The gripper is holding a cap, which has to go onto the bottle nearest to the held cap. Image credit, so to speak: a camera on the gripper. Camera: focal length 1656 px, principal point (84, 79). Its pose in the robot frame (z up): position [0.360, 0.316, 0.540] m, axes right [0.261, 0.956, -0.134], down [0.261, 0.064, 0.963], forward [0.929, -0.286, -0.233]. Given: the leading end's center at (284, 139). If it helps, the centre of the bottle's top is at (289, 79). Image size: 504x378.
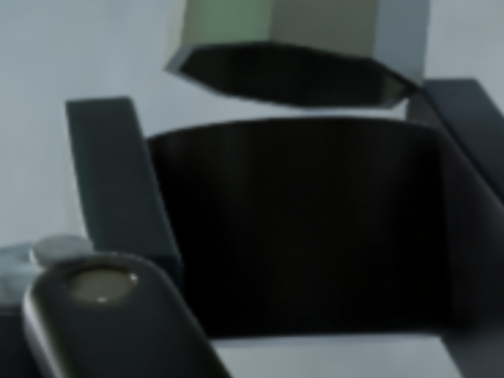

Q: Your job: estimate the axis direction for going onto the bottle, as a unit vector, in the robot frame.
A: [0.00, 0.00, -1.00]
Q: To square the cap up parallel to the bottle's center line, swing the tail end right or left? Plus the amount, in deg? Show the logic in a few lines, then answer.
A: Leading end at (284, 139)
20 mm back along its center line: (295, 342)
If it were straight, that would be at (262, 340)
The difference has a component of 33.9 px right
At about 10.39 px/mm, that's 33.9 / 10.39 = 3.3 mm
Its tail end leans asin(3.3 / 20) = 9° that way, so its leading end points left
Answer: left, 9°
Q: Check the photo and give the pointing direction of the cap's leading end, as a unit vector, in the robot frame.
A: [-0.10, -0.15, -0.98]
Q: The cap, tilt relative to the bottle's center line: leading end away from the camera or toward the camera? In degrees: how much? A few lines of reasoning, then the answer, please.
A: If it were straight, the cap would be seen about 78° from end-on
It's seen about 82° from end-on
Its tail end leans 82 - 78 = 4° away from the camera, so its leading end points toward the camera
Answer: toward, 4°
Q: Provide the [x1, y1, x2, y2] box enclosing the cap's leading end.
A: [130, 114, 441, 160]
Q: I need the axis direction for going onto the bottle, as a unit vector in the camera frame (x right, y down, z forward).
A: [0.13, -0.96, 0.23]
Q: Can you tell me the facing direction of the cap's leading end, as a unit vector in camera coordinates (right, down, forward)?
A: [-0.04, -0.98, 0.18]
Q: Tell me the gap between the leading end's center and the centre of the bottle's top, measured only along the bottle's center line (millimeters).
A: 5.3 mm
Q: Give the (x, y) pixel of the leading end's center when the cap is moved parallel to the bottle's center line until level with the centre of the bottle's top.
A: (289, 88)
